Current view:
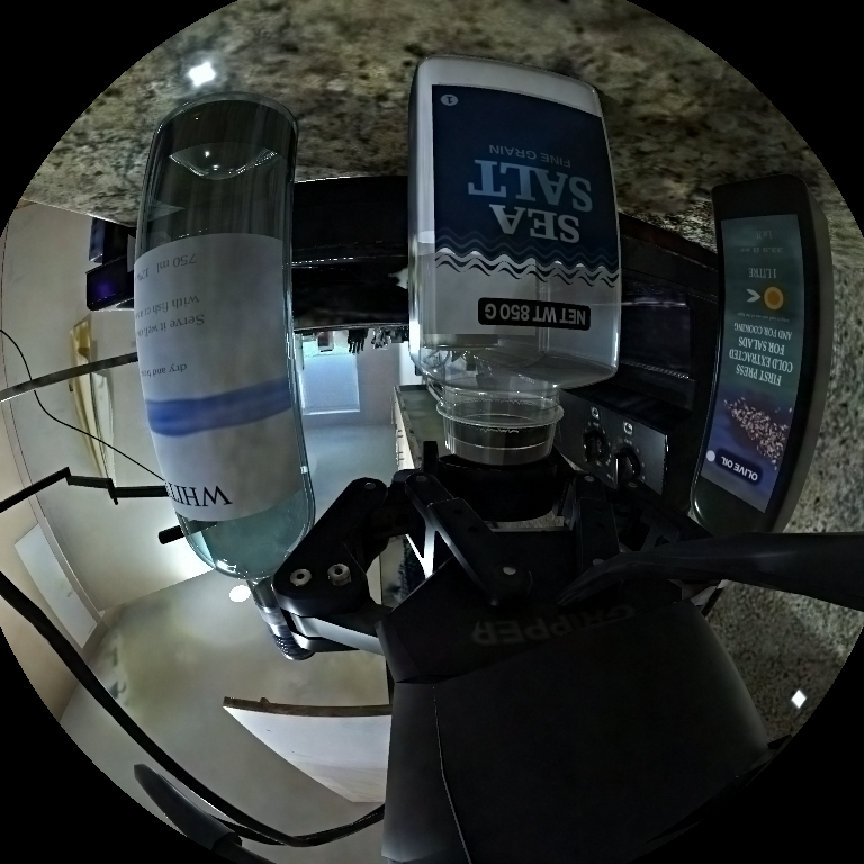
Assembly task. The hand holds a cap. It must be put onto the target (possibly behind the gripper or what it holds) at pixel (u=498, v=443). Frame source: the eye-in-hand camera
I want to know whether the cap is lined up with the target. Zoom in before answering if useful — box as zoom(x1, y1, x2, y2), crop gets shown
zoom(400, 390, 600, 590)
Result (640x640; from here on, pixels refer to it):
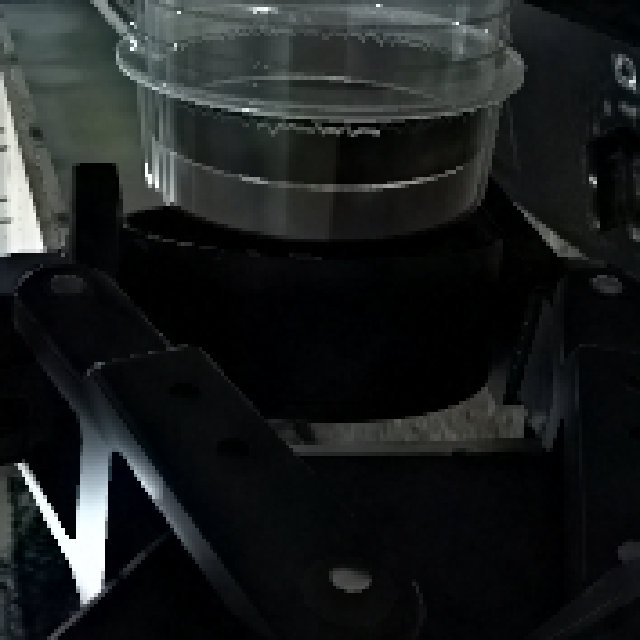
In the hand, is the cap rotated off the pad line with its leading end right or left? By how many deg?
0.1° left
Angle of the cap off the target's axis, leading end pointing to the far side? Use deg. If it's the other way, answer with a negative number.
15.3
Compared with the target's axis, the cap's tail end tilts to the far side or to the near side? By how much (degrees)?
15.3° to the near side
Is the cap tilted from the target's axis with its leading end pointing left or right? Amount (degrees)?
0.8° left
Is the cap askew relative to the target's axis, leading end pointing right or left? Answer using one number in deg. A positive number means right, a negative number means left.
-0.8
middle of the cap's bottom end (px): (309, 225)
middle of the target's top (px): (314, 172)
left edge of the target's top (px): (143, 162)
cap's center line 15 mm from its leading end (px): (303, 328)
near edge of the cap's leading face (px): (305, 258)
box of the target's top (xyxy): [142, 119, 484, 243]
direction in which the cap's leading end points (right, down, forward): [0.03, -1.00, -0.06]
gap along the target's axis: 7.1 mm
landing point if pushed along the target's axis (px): (312, 178)
